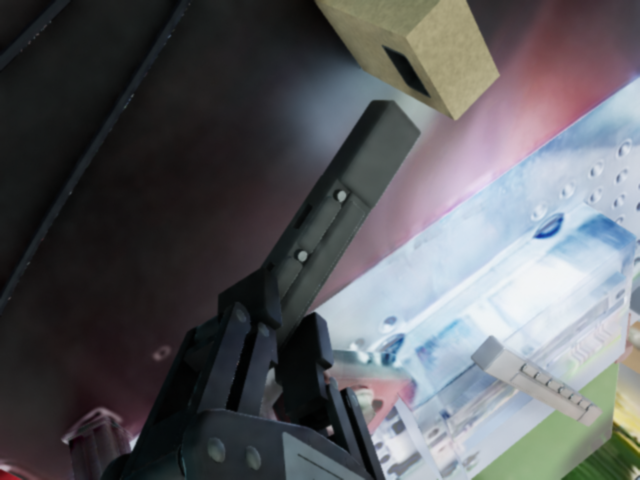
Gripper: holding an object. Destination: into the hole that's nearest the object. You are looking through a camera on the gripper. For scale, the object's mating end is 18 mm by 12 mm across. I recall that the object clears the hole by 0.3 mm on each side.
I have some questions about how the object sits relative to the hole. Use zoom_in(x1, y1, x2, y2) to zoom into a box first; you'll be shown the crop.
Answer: zoom_in(160, 0, 470, 310)
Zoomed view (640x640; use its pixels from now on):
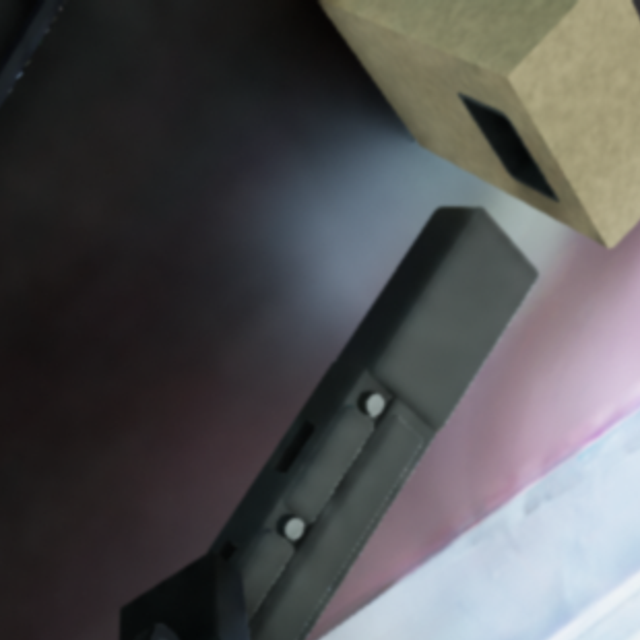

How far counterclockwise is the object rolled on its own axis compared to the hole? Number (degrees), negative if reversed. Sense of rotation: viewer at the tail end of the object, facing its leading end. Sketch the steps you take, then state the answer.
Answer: Across its leading end, its midline runs from (459, 202) to (520, 272)
Matched to the hole, that would run from (466, 203) to (513, 271)
So it's rolled about 10° counterclockwise
Answer: +10

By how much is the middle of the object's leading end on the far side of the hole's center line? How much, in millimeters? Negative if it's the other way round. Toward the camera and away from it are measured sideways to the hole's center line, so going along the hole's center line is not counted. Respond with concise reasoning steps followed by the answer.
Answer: Leading end at (490, 238), hole at (508, 148)
Gap along the axis ≈ 11.4 mm
Pushed straight in, it lands at (539, 188)
Its miss has a component of 6.7 px away from the camera
Scale that way ≈ 1.68 px/mm
Offset = 6.7 / 1.68 = 4.0 mm
Answer: +4.0

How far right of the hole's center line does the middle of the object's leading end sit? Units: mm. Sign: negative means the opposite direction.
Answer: +8.1

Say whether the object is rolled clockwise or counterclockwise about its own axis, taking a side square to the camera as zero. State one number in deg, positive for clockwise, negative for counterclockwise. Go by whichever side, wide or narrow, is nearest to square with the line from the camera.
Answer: +34

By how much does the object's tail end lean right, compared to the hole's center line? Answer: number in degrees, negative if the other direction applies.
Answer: +10

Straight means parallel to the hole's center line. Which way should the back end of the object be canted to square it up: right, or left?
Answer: It should be canted left.

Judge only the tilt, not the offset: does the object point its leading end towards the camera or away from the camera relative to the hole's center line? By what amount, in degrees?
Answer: Away, 13 degrees
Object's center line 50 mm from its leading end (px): (329, 487)
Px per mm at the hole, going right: 6.2
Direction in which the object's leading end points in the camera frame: [0.54, -0.83, 0.14]
